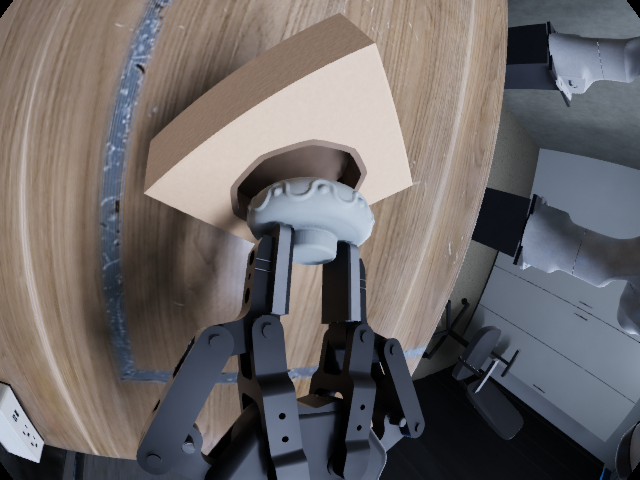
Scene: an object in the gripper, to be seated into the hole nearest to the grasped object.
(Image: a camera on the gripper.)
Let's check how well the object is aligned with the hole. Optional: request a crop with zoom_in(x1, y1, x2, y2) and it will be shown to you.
zoom_in(200, 90, 440, 330)
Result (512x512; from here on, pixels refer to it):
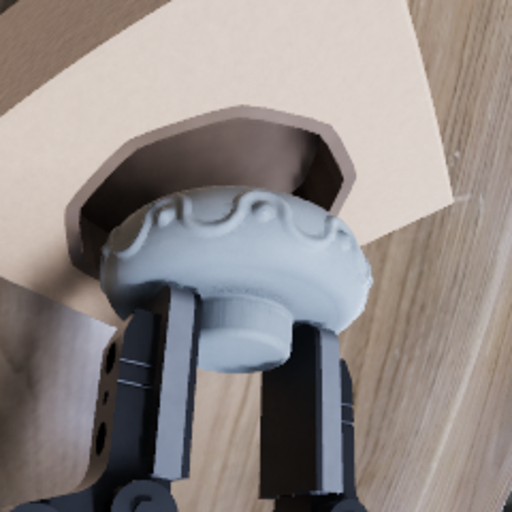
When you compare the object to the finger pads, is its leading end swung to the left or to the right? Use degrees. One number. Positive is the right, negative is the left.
0
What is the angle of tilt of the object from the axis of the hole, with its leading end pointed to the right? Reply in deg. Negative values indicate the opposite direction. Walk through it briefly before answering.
Leading end at (236, 252)
20 mm back along its center line: (232, 330)
If it were straight, that would be at (260, 326)
The difference has a component of 27.3 px to the left
At about 4.5 px/mm, that's 27.3 / 4.5 = 6.1 mm
Its rear end leans asin(6.1 / 20) = 18° that way, so its leading end points to the right
Final answer: +18
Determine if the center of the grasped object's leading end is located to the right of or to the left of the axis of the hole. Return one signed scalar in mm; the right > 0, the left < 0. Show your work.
Leading end at (236, 252), hole at (213, 218)
Gap along the axis ≈ 10.4 mm
Pushed straight in, it lands at (224, 217)
Its miss has a component of 10.5 px to the right
Scale that way ≈ 4.08 px/mm
Offset = 10.5 / 4.08 = 2.6 mm
Final answer: +2.6
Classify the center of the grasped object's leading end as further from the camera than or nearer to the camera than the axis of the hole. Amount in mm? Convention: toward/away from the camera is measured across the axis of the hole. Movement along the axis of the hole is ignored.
Further, 1.3 mm
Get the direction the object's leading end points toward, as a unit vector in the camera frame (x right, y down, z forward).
[0.02, -0.91, 0.40]
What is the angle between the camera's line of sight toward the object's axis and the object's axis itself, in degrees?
59°
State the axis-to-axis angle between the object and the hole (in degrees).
18°
